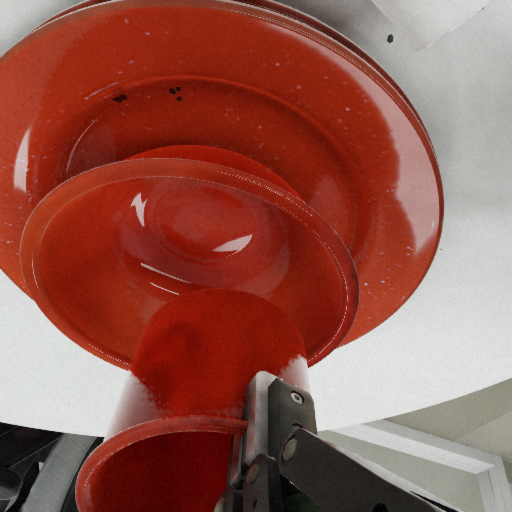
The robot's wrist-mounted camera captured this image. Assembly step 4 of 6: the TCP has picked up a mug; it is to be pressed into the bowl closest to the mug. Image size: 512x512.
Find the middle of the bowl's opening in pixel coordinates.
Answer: (188, 300)
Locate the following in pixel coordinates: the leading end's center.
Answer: (222, 352)
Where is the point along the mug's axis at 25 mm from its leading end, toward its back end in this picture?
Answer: (219, 390)
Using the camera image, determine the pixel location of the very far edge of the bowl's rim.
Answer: (178, 378)
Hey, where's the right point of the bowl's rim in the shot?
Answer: (337, 325)
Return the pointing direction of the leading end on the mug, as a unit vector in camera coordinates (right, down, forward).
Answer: [0.01, -0.53, 0.85]
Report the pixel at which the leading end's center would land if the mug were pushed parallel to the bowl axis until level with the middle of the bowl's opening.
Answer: (227, 319)
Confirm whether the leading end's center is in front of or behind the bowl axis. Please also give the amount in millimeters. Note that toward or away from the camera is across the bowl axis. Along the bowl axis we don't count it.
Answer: 9.7 mm behind
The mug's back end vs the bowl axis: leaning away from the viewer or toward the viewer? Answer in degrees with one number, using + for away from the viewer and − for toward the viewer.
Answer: -14
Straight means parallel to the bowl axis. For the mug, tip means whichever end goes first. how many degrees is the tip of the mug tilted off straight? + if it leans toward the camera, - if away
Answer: -14°
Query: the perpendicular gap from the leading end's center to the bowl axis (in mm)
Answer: 23.2
